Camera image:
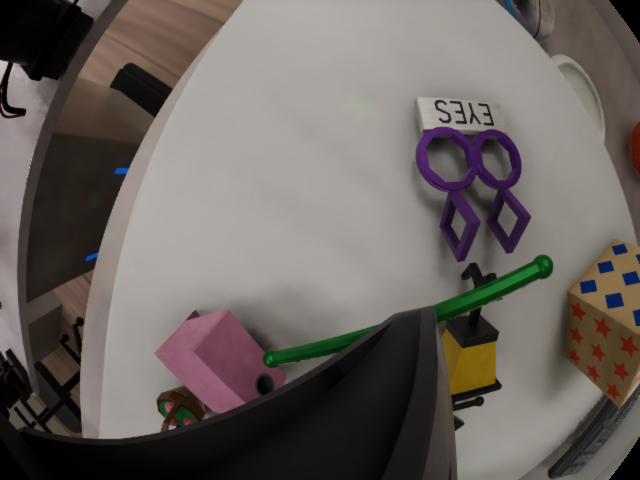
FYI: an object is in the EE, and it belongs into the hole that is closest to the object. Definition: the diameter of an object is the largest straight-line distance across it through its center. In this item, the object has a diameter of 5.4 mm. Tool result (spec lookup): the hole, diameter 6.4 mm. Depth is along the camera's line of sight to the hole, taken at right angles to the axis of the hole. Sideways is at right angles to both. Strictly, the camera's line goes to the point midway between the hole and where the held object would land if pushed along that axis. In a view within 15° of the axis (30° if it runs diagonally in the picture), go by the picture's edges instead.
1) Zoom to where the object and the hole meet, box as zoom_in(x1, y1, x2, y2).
zoom_in(210, 290, 360, 440)
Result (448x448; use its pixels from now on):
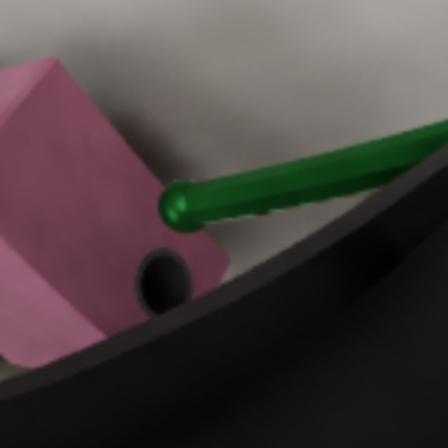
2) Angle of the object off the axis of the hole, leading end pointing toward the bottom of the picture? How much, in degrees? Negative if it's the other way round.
4
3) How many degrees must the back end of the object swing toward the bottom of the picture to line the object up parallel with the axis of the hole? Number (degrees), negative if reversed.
4
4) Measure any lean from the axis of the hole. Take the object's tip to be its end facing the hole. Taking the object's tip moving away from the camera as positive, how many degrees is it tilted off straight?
-4°
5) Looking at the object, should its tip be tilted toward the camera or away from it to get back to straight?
away
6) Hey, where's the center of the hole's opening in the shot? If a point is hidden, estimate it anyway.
[164, 286]
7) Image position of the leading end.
[165, 210]
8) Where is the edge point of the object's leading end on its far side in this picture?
[181, 210]
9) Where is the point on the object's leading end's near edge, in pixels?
[148, 209]
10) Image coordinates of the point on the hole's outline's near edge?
[141, 287]
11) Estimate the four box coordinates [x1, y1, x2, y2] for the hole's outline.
[141, 255, 187, 316]
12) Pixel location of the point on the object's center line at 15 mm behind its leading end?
[291, 185]
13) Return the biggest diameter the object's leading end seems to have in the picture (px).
48
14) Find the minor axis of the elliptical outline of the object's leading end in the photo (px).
32
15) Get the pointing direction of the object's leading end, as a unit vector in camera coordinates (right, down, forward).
[-0.85, 0.39, 0.37]
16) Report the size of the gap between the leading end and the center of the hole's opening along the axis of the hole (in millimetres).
3
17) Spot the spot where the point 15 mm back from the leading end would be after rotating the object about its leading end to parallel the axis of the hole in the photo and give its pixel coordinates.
[286, 196]
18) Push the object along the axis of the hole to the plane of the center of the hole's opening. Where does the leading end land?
[145, 212]
